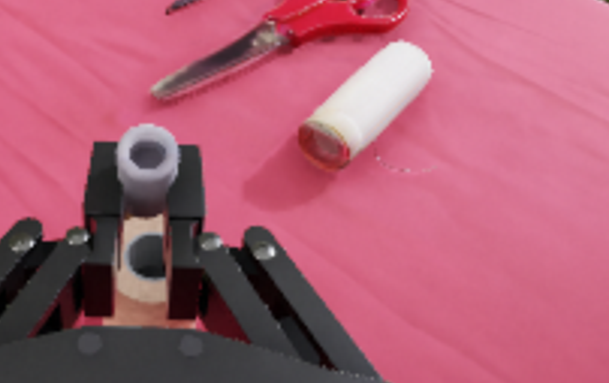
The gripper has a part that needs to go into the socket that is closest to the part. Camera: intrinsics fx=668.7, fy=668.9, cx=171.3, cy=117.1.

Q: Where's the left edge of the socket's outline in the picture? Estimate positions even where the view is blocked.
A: (126, 254)
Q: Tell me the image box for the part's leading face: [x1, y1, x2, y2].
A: [119, 169, 172, 220]
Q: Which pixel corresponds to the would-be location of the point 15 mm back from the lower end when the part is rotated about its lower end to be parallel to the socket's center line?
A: (147, 149)
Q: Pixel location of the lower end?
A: (145, 194)
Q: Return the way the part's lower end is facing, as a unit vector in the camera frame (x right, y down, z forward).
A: [-0.05, 0.44, 0.90]
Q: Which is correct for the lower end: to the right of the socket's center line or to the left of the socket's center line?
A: left
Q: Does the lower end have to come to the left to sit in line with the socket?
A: no
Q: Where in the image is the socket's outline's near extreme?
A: (152, 279)
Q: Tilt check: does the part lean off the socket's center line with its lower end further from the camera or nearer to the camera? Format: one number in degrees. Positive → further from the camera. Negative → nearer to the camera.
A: 19
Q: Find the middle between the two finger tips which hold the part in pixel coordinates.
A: (146, 170)
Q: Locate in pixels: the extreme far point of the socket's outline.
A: (154, 234)
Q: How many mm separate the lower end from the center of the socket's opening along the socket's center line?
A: 24.4 mm
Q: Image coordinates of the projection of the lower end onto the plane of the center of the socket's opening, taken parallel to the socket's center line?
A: (143, 255)
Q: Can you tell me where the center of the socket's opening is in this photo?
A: (153, 256)
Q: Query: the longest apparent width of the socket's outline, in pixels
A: 52
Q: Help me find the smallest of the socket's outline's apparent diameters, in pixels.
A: 44
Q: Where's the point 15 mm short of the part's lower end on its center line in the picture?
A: (146, 169)
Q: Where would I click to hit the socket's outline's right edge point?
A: (179, 257)
